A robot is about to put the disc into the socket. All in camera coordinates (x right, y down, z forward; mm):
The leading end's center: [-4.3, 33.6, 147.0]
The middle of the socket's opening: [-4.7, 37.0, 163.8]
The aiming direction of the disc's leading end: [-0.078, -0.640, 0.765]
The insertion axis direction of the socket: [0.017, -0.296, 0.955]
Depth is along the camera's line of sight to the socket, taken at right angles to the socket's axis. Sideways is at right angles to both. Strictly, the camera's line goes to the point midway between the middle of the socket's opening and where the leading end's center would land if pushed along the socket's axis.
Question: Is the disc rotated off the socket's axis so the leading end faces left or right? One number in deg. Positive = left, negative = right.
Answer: 7
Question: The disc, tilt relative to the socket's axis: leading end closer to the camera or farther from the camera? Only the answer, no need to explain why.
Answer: Closer
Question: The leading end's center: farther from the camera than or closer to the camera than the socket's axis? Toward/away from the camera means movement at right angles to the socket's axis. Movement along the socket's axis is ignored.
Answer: Closer
